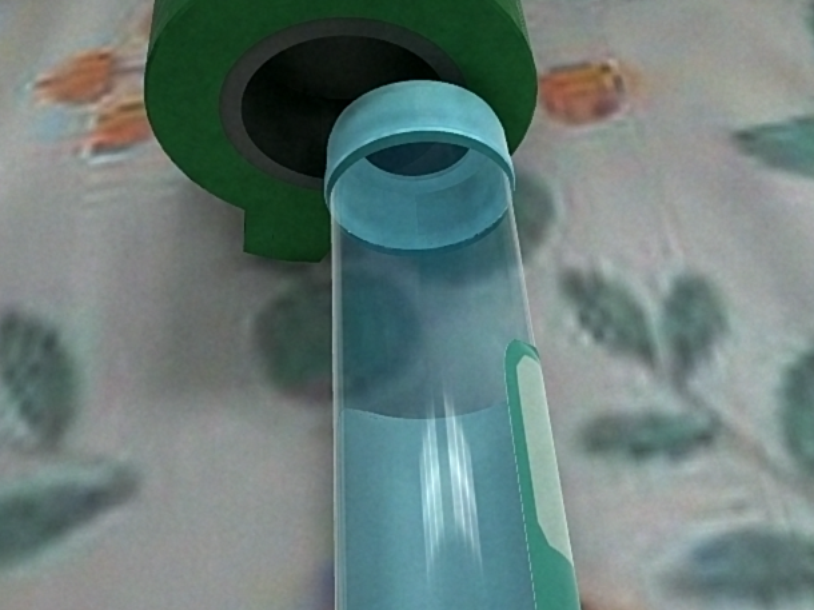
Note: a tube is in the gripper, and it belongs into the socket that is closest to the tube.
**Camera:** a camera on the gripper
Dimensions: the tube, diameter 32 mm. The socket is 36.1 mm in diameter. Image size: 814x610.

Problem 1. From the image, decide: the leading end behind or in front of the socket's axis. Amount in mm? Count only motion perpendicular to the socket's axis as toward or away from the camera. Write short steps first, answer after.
Leading end at (415, 138), socket at (346, 114)
Gap along the axis ≈ 4.1 mm
Pushed straight in, it lands at (414, 121)
Its miss has a component of 11.8 px away from the viewer
Scale that way ≈ 3.91 px/mm
Offset = 11.8 / 3.91 = 3.0 mm
So: 3.0 mm behind

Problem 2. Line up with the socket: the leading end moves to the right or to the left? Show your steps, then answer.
Leading end at (415, 138), socket at (346, 114)
Gap along the axis ≈ 4.1 mm
Pushed straight in, it lands at (414, 121)
Its miss has a component of 66.8 px to the right
Scale that way ≈ 5.66 px/mm
Offset = 66.8 / 5.66 = 11.8 mm
So: left

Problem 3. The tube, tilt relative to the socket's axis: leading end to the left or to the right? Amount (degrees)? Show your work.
Leading end at (415, 138)
50 mm back along its center line: (437, 395)
If it were straight, that would be at (443, 396)
The difference has a component of 6.0 px to the left
At about 6.96 px/mm, that's 6.0 / 6.96 = 0.9 mm
Its rear end leans asin(0.9 / 50) = 1° that way, so its leading end points to the right
So: 1 degree right

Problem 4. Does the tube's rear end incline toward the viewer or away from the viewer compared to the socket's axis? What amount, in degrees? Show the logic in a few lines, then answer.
Leading end at (415, 138)
50 mm back along its center line: (437, 395)
If it were straight, that would be at (443, 396)
The difference has a component of 2.0 px toward the viewer
At about 3.08 px/mm, that's 2.0 / 3.08 = 0.6 mm
Its rear end leans asin(0.6 / 50) = 1° that way, so its leading end points away from the viewer
So: 1 degree toward

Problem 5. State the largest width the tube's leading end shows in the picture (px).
171

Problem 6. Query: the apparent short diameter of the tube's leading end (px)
116

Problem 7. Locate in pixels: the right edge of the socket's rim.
(449, 107)

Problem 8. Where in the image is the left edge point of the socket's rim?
(242, 121)

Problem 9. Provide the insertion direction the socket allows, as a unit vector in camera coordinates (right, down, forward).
[-0.10, -0.80, 0.59]

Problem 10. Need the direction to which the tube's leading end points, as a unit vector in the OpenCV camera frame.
[-0.09, -0.80, 0.60]

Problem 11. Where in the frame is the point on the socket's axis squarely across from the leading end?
(347, 131)

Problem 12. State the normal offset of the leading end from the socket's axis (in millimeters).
12.2
